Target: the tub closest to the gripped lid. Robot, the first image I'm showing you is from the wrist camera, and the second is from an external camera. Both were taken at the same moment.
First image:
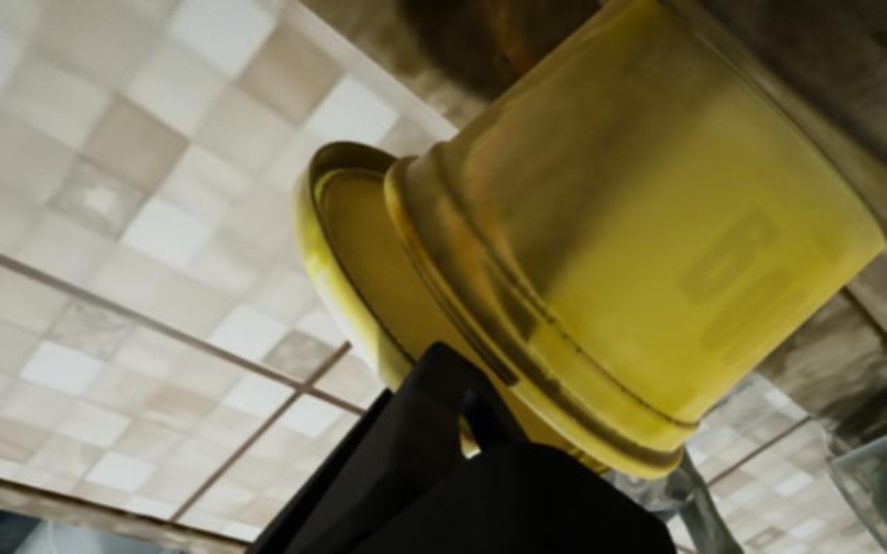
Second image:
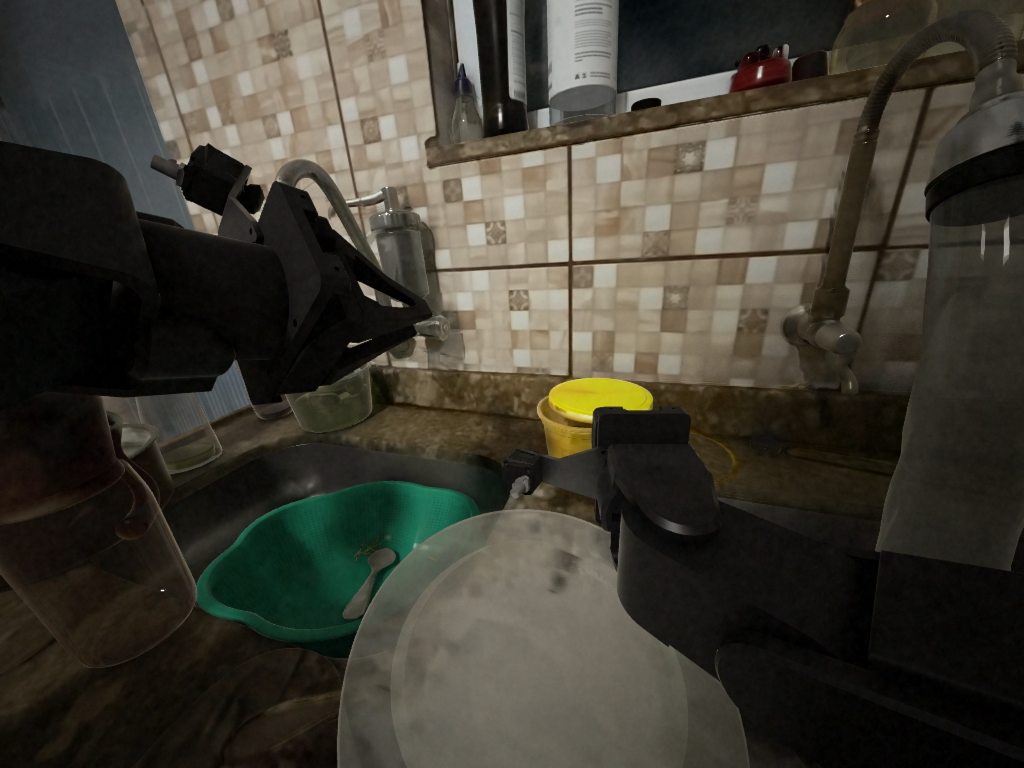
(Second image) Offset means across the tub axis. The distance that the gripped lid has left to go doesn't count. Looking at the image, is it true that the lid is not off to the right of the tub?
No
